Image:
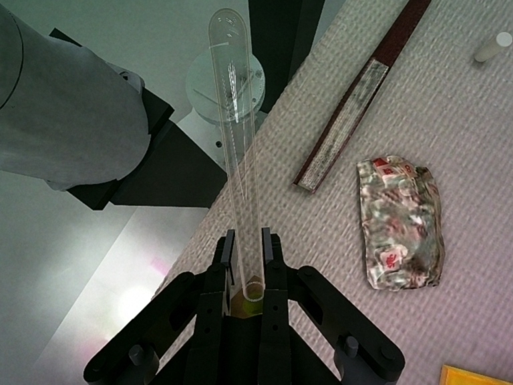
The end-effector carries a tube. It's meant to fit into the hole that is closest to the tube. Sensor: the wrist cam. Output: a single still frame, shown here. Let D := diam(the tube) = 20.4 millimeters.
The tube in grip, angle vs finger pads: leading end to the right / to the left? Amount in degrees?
0°
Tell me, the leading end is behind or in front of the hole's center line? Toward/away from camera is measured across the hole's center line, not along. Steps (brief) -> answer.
Leading end at (254,291), hole at (256,303)
Gap along the axis ≈ 17.9 mm
Pushed straight in, it lands at (256,305)
Its miss has a component of 1.7 px toward the viewer
Scale that way ≈ 0.92 px/mm
Offset = 1.7 / 0.92 = 1.8 mm
Answer: in front
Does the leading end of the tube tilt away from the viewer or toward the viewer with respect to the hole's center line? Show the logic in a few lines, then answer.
Leading end at (254,291)
50 mm back along its center line: (250,248)
If it were straight, that would be at (249,245)
The difference has a component of 2.8 px toward the viewer
At about 0.76 px/mm, that's 2.8 / 0.76 = 3.7 mm
Its tail end leans asin(3.7 / 50) = 4° that way, so its leading end points away from the viewer
Answer: away
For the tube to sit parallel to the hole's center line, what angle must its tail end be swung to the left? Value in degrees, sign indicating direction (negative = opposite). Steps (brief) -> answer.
Leading end at (254,291)
50 mm back along its center line: (250,248)
If it were straight, that would be at (249,245)
The difference has a component of 0.3 px to the right
At about 1.24 px/mm, that's 0.3 / 1.24 = 0.2 mm
Its tail end leans asin(0.2 / 50) = 0° that way
Answer: 0
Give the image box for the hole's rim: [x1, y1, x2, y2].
[245, 294, 267, 314]
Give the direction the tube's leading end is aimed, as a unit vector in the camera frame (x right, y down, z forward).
[0.07, 0.89, 0.45]
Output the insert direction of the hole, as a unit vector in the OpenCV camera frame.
[0.08, 0.92, 0.38]
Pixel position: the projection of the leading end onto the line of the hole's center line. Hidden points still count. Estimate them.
(255,289)
